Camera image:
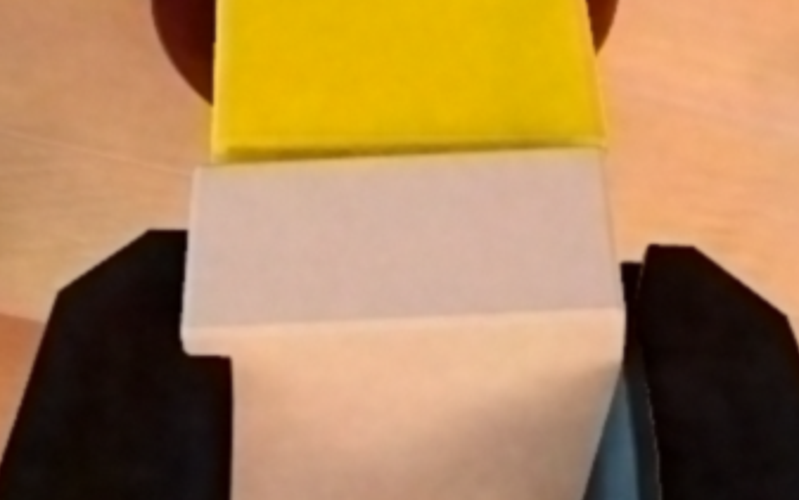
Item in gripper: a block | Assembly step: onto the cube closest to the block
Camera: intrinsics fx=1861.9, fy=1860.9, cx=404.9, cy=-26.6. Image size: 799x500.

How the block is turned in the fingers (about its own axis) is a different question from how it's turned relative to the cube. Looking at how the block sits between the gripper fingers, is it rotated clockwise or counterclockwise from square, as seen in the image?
Counterclockwise

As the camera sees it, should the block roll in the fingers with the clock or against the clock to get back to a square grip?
with the clock

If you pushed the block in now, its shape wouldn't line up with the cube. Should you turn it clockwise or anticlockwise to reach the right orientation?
Turn it clockwise.

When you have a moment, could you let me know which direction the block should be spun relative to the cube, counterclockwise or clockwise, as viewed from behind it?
Clockwise

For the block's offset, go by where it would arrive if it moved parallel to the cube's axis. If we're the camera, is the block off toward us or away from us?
toward us

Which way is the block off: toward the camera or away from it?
Toward the camera, 1.9 mm.

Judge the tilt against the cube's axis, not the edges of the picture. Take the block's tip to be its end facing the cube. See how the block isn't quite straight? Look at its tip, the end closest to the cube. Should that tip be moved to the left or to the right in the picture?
Left

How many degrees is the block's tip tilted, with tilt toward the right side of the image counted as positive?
2°

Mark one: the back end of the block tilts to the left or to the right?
left
